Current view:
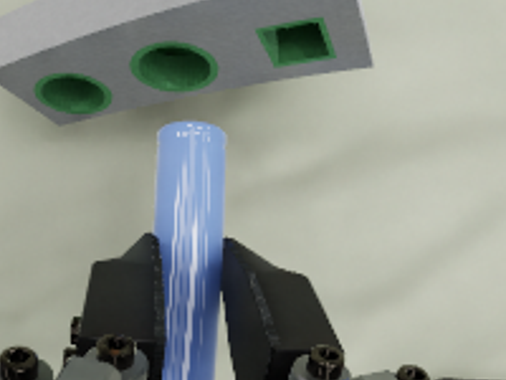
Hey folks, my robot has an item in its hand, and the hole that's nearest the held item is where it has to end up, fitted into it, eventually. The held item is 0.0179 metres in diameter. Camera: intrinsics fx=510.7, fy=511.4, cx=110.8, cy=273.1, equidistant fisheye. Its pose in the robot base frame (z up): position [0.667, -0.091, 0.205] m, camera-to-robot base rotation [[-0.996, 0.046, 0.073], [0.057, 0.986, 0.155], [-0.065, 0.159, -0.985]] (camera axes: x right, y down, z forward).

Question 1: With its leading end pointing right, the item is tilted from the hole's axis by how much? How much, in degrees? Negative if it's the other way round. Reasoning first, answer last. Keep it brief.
Leading end at (192, 131)
50 mm back along its center line: (183, 324)
If it were straight, that would be at (180, 323)
The difference has a component of 4.1 px right
At about 4.12 px/mm, that's 4.1 / 4.12 = 1.0 mm
Its rear end leans asin(1.0 / 50) = 1° that way, so its leading end points left
=> -1
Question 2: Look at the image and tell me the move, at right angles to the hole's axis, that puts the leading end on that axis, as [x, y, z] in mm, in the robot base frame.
[5.5, -0.7, -0.3]
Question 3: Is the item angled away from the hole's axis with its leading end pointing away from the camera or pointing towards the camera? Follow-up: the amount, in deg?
10° towards
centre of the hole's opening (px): (174, 68)
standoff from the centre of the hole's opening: 19.8 mm
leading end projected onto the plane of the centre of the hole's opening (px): (194, 69)
